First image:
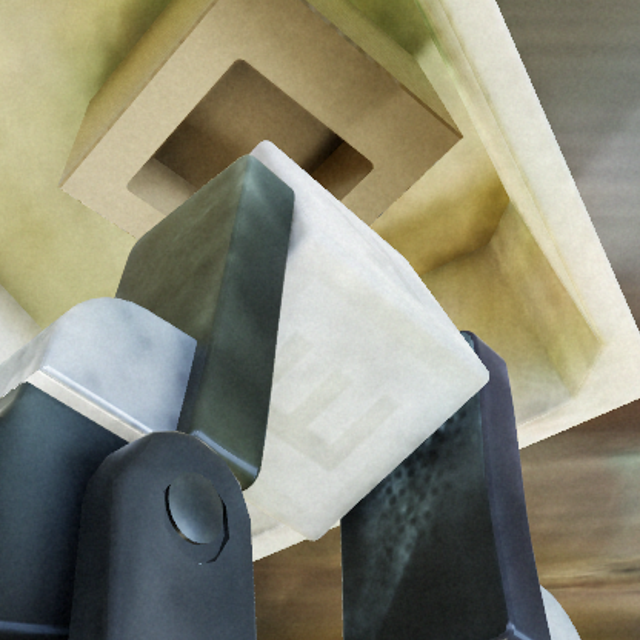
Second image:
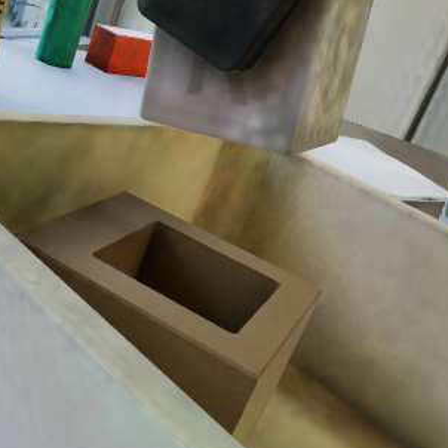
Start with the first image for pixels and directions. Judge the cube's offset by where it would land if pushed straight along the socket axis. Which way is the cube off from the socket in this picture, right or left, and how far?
Right, 2 mm
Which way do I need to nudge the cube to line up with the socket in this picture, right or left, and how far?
Left, 2 mm
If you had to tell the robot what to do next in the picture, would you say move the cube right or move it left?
I'd say move it left.
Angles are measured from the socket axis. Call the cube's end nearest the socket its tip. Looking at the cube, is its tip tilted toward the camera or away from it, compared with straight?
away
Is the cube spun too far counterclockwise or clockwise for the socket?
Clockwise
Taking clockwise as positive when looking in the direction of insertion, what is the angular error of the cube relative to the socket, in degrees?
4°
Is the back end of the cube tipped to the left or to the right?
right
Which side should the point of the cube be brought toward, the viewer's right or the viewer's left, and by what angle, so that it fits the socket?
The viewer's right, 8°
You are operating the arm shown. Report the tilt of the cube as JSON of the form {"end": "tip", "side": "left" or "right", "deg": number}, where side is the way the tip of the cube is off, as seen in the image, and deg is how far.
{"end": "tip", "side": "left", "deg": 8}
